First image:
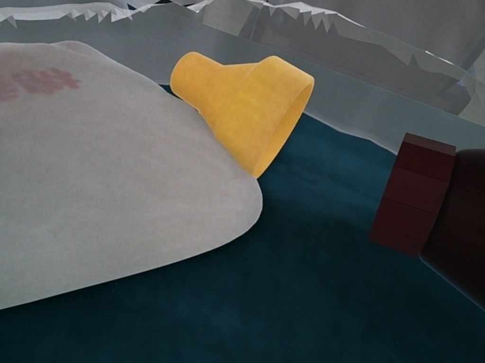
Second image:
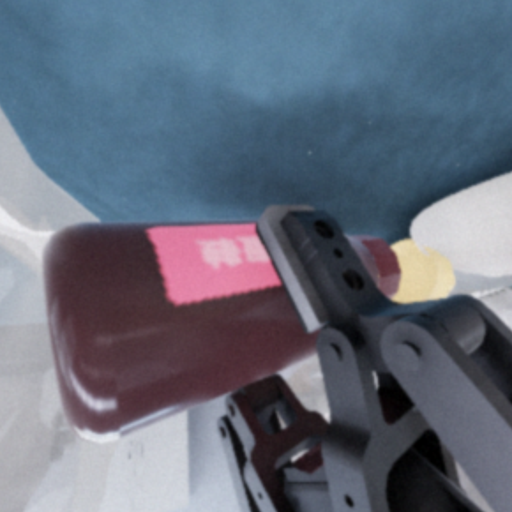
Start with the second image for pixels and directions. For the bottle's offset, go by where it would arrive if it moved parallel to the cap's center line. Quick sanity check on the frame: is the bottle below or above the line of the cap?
Below
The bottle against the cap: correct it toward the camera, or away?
away
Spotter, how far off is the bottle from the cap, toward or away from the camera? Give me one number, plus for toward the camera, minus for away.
+8.3 mm
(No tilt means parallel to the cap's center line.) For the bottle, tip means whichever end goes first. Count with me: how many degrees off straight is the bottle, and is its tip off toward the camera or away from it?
7 degrees, away from the camera.
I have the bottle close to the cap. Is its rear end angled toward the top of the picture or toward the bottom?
Bottom
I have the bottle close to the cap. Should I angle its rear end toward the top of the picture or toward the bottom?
Top
